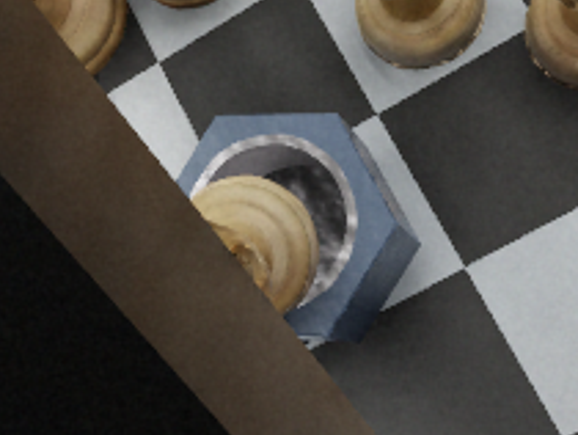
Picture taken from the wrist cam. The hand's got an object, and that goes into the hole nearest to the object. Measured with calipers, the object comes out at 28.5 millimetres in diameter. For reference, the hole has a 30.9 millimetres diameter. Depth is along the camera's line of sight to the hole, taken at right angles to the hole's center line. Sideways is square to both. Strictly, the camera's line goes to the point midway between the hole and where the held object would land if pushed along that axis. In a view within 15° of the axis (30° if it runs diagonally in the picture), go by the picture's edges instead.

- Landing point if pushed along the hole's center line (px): (253, 253)

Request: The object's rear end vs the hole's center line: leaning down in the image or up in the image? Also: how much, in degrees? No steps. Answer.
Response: Down, 10°

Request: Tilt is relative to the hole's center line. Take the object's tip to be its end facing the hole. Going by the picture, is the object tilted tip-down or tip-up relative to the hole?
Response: tip-up

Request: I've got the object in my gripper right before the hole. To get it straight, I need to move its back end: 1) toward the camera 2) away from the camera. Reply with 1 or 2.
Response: 2

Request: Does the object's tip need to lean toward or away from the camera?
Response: It needs to lean toward the camera.
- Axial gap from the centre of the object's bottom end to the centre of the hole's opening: 5.1 mm
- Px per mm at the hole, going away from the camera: 4.9
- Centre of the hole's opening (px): (269, 221)
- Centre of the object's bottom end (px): (245, 250)
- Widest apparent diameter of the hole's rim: 157 px
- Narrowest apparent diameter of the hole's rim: 150 px
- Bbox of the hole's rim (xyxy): [195, 143, 346, 300]
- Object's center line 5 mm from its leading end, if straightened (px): (238, 247)

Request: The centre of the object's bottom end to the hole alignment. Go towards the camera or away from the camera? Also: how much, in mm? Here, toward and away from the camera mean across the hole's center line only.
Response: Towards, 0.3 mm
